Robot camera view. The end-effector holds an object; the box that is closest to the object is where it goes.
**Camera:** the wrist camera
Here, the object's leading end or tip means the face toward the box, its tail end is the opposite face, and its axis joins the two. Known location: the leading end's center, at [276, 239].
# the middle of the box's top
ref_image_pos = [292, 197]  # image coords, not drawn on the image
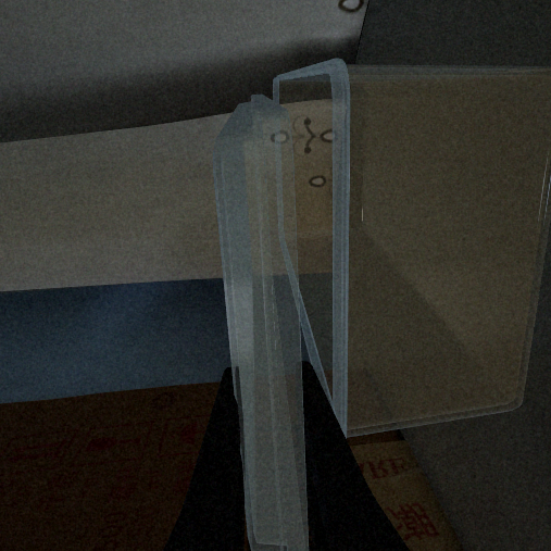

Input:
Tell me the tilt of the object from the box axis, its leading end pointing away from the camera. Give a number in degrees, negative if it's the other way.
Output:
-2

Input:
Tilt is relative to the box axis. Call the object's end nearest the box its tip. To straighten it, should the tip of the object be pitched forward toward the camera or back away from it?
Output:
The tip should be pitched back away from the camera.

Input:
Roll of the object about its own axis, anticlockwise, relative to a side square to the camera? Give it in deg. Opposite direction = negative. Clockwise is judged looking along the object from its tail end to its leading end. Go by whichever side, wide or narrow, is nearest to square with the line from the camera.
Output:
-21

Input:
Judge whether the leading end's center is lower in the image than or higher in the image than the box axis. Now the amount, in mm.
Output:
17.3 mm lower

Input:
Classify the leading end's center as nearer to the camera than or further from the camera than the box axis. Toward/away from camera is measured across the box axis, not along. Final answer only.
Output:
Nearer

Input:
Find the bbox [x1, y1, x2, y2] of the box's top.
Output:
[272, 60, 335, 456]

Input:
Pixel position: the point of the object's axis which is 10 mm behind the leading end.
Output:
[251, 241]

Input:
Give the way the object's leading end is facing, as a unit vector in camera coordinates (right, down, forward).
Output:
[1.00, -0.07, 0.05]

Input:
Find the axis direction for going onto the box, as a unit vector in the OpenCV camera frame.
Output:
[0.99, -0.06, 0.08]

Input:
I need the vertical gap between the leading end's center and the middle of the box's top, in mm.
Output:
9.3

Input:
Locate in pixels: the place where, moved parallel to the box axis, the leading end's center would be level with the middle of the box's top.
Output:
[299, 237]

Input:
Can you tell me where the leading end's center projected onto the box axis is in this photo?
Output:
[271, 198]
